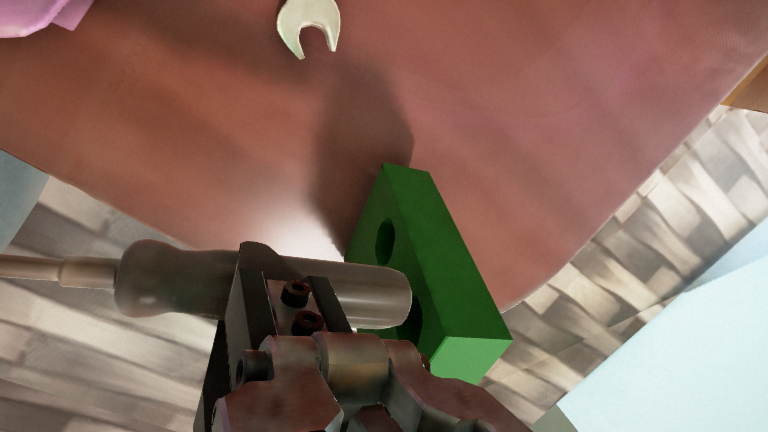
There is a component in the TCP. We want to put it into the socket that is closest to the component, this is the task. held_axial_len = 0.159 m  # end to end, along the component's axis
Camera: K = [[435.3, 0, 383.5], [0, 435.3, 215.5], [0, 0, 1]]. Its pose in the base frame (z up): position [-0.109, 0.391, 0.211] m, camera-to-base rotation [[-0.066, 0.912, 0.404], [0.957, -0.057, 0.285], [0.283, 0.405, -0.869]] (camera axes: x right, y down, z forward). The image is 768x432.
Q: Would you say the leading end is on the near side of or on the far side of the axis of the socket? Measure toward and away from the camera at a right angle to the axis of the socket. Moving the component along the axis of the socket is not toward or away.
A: Near side
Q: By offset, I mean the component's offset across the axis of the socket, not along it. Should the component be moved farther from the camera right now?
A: Yes
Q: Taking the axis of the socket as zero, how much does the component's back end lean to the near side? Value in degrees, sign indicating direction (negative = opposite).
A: +5.8
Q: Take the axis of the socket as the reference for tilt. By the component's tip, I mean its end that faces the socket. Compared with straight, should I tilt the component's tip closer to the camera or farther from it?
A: Closer to the camera.
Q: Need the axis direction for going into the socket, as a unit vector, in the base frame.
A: [0.22, 0.97, 0.00]
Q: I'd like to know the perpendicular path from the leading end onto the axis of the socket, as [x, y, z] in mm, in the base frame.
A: [12.0, -2.8, -4.9]
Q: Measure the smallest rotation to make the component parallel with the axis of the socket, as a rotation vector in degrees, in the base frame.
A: [5, -1, 3]
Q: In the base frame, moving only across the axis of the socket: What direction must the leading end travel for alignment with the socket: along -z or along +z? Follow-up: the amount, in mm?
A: -z, 5 mm
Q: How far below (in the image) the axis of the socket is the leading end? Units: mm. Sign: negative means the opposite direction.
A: -8
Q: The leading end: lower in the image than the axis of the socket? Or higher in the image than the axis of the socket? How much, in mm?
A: Higher, 8 mm
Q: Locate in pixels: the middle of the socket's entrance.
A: (408, 321)
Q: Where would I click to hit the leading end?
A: (403, 299)
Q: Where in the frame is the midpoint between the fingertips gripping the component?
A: (241, 274)
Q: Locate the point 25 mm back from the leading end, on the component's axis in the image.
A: (335, 293)
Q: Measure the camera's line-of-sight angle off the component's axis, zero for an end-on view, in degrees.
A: 58.8 degrees
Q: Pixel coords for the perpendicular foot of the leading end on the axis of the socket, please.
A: (388, 320)
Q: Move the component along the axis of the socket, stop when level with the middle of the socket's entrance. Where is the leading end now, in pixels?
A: (423, 301)
